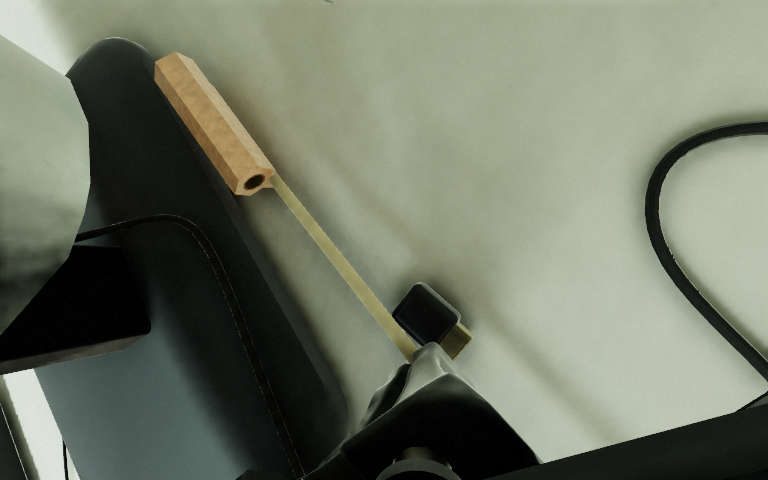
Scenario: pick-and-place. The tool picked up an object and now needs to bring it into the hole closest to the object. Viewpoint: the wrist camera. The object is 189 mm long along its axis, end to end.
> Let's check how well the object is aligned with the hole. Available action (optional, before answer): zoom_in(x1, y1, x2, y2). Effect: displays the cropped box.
zoom_in(210, 130, 330, 250)
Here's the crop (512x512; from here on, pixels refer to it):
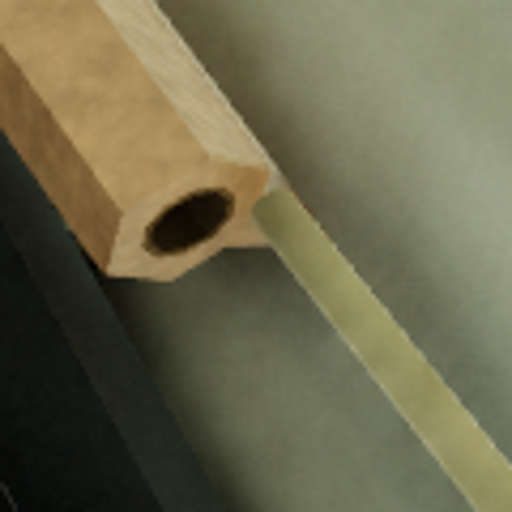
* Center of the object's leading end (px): x=271, y=206
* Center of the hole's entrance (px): x=189, y=222
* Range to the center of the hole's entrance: 16.5 cm
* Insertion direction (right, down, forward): [-0.60, -0.77, 0.22]
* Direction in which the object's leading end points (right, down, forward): [-0.62, -0.73, 0.31]
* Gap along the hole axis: 0.7 mm
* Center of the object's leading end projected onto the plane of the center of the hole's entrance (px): x=267, y=200
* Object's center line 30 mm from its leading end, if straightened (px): x=460, y=464
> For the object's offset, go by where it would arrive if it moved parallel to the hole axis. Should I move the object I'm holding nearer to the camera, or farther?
I should move it nearer.
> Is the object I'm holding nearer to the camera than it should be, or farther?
It's farther than it should be.
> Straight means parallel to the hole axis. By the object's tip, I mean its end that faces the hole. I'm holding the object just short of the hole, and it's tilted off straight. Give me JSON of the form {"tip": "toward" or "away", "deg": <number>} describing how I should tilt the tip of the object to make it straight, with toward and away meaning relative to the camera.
{"tip": "toward", "deg": 6}
